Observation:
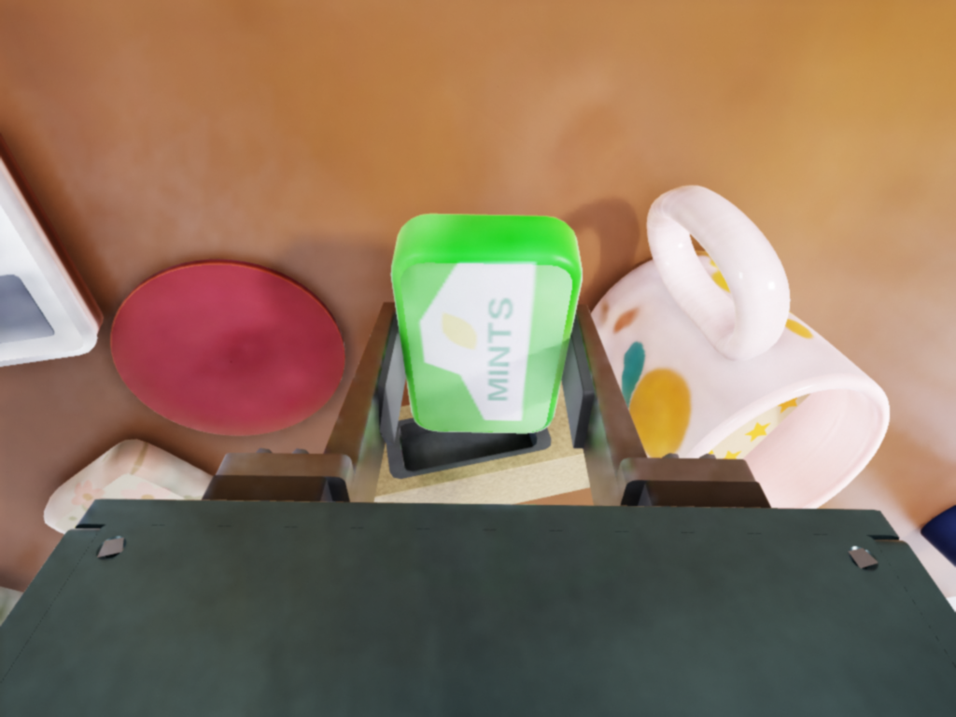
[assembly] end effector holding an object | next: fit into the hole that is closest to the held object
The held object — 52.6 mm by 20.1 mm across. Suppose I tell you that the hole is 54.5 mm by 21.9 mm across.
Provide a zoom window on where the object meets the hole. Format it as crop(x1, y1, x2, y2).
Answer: crop(300, 90, 690, 480)
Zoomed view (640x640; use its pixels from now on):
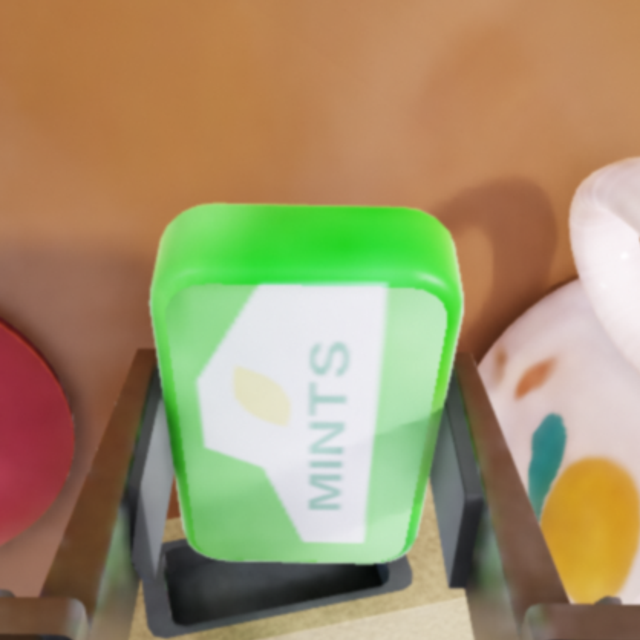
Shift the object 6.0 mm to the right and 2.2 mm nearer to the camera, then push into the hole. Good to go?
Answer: No. That move goes the wrong way. Tilt the object's back end 2° nearer to the camera, pivoting on its leading end. Roll it 14° anticlockwise, as seen from its back end. Shift the object 6.0 mm to the left and 2.2 mm nearer to the camera. Then slide it straight in.
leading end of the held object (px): (299, 532)
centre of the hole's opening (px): (275, 567)
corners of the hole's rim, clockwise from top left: (160, 550), (368, 511), (393, 583), (172, 628)
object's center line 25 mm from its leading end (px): (301, 465)
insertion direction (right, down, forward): [-0.01, 0.63, 0.78]
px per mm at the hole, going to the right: 4.0
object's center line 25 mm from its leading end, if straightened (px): (301, 469)
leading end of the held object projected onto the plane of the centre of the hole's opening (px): (299, 559)
